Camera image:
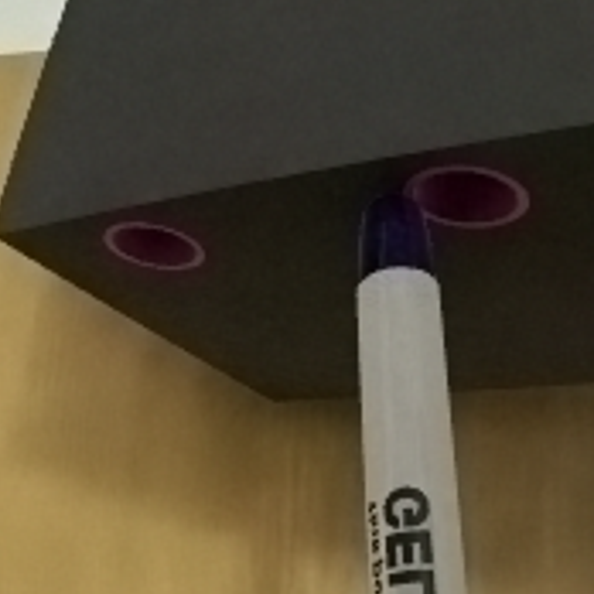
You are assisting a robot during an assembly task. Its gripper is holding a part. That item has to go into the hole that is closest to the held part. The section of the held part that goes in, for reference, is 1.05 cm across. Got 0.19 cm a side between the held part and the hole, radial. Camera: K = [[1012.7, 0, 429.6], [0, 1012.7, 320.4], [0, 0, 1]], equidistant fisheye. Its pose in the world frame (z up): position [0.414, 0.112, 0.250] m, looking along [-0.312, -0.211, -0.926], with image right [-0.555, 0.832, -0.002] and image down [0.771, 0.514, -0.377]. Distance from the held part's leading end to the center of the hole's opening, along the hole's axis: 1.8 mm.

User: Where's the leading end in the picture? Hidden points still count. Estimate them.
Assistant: (392, 203)
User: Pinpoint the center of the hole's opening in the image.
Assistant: (466, 198)
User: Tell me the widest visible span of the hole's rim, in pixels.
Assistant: 106 px
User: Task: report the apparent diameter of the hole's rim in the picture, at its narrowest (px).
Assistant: 51 px
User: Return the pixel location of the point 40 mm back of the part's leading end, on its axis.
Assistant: (408, 476)
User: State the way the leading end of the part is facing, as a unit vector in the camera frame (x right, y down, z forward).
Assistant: [-0.07, -0.84, 0.54]
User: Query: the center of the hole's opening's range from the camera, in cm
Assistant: 13.8 cm
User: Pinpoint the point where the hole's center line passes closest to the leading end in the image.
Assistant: (464, 210)
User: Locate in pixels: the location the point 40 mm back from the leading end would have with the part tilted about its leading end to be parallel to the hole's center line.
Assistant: (356, 494)
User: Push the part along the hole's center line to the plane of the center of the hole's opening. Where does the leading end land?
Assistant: (394, 191)
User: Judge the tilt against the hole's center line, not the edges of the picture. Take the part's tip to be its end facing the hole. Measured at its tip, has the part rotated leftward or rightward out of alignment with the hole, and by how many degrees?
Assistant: Leftward, 9°
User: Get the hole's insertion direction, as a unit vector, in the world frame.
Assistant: [-0.88, -0.47, 0.00]
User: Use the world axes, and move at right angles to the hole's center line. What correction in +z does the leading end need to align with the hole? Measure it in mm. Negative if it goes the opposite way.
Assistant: 0
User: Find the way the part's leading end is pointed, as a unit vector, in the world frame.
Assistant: [-0.78, -0.60, -0.18]
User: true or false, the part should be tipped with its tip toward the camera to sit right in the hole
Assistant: true
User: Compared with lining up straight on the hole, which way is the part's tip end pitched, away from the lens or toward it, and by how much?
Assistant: Away from the lens, 11°
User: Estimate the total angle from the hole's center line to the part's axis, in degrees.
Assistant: 14°
